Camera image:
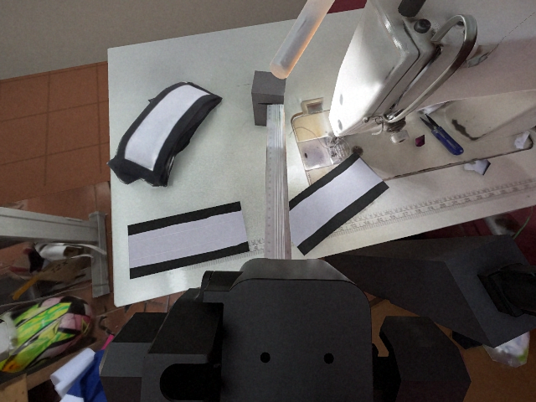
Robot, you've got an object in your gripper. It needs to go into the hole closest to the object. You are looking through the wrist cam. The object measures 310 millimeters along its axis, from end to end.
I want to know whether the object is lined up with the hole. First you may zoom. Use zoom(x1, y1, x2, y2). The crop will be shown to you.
zoom(230, 60, 330, 160)
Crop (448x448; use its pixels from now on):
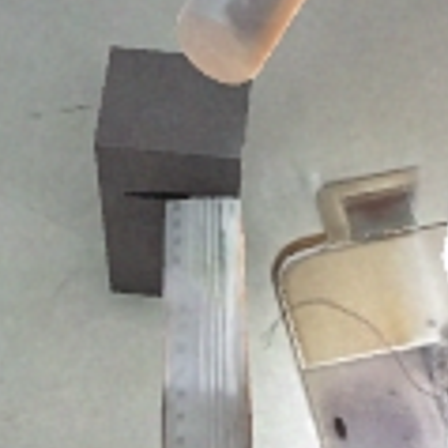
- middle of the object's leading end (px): (203, 200)
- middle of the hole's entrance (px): (163, 195)
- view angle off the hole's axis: 49 deg
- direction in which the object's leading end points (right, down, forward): [0.01, -0.88, 0.47]
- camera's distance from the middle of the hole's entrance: 37.1 cm
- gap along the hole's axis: 0.25 cm
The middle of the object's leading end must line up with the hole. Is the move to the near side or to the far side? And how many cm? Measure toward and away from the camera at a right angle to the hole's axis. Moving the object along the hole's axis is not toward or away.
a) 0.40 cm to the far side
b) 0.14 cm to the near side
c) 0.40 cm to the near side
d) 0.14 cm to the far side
a
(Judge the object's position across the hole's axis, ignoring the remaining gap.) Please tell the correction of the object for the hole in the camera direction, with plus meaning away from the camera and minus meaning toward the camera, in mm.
+4.0 mm
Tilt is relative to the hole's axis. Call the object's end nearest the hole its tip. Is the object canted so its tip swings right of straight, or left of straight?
Left
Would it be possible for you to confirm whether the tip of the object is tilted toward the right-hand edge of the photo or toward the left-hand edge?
It is tilted toward the left-hand edge.
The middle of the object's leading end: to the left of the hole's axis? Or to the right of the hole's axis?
right
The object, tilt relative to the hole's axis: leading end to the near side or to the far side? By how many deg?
14 deg to the far side
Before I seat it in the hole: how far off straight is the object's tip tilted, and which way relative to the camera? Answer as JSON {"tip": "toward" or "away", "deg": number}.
{"tip": "away", "deg": 14}
